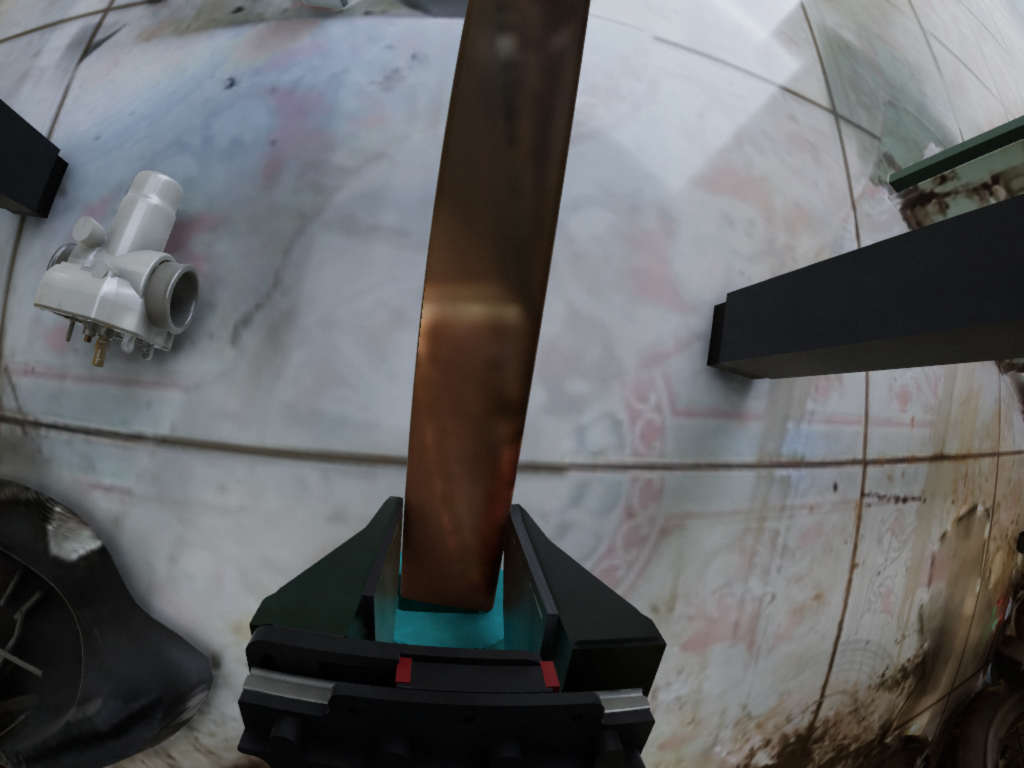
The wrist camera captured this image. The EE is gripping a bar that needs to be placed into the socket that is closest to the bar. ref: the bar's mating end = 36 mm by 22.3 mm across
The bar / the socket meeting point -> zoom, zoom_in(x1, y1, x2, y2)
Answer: zoom_in(240, 190, 730, 680)
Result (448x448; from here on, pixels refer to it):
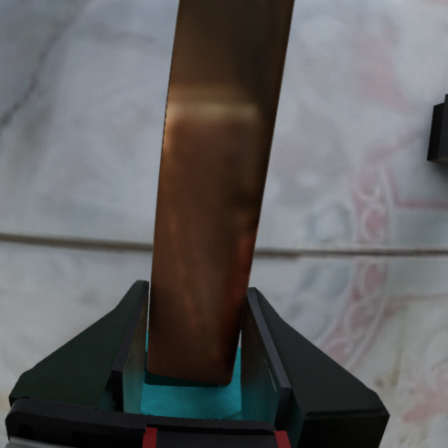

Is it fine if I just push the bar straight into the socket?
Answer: No. Roll the bar 10° anticlockwise, as seen from its rear end. Move the bar 2.7 mm to the left and 0.6 mm nearer to the camera. Then slide it straight in.

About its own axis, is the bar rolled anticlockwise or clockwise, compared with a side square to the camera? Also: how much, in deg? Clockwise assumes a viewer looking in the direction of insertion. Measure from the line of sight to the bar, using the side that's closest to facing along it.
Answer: 4° clockwise

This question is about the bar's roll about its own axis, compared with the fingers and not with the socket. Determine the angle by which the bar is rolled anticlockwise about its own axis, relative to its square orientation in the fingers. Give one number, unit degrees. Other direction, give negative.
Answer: -7
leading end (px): (191, 363)
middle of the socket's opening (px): (184, 368)
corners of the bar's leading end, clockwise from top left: (155, 341), (234, 353), (231, 386), (145, 372)
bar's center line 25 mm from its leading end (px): (196, 317)
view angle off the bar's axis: 49°
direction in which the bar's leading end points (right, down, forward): [-0.14, 0.95, 0.29]
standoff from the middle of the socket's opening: 3.2 mm
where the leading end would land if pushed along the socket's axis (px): (190, 368)
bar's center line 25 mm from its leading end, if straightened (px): (196, 316)
